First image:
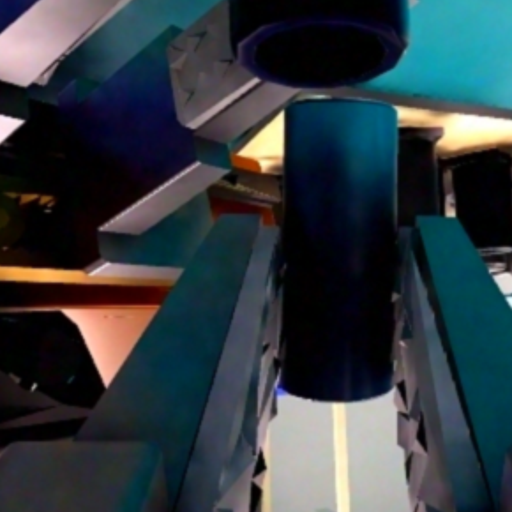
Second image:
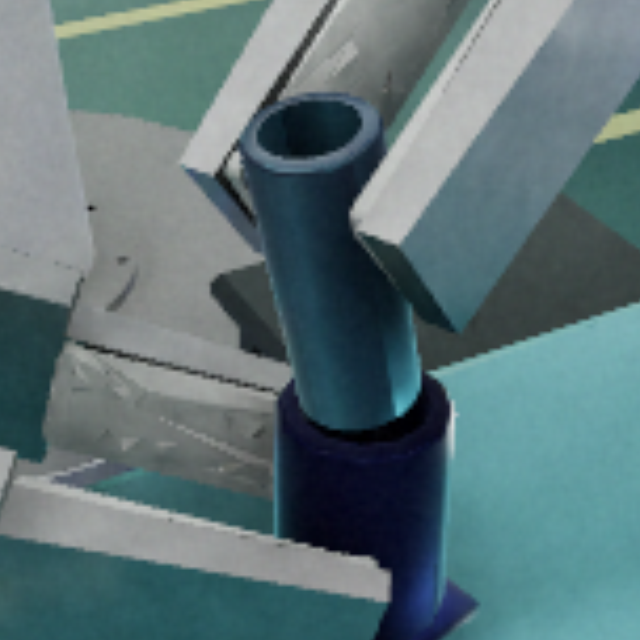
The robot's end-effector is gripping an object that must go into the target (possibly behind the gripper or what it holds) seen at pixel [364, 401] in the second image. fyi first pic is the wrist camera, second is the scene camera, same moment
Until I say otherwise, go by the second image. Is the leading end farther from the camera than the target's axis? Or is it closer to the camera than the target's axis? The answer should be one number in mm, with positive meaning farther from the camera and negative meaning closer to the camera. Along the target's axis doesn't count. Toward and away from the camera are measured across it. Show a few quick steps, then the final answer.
The second image: leading end at (360, 390), target at (364, 401)
The first image: leading end at (341, 107), target at (320, 57)
Let g be the gap along the axis, d the offset away from the second image's camera, and s the offset to the right in the second image
s ≈ -0.5 mm
In the second image it looks 1.1 mm out along the axis: 0.78 g + 0.62 d = 1.1
In the first image it looks 5.4 mm out along the axis: 0.91 g - 0.32 d - 0.26 s = 5.4
Solving: g = 4.4 mm, d = -3.8 mm
Answer: -3.8
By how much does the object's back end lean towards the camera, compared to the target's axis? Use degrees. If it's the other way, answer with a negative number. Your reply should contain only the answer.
6
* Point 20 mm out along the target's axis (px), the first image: (328, 243)
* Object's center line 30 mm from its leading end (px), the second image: (311, 138)
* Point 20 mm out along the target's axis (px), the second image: (368, 238)
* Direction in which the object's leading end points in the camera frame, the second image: [0.15, 0.69, 0.70]
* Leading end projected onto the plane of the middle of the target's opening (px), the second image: (359, 424)
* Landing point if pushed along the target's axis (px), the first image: (339, 69)
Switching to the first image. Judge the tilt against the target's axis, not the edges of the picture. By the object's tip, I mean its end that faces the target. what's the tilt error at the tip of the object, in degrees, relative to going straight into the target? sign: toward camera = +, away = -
+10°
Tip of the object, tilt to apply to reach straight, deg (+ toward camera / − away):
-10°
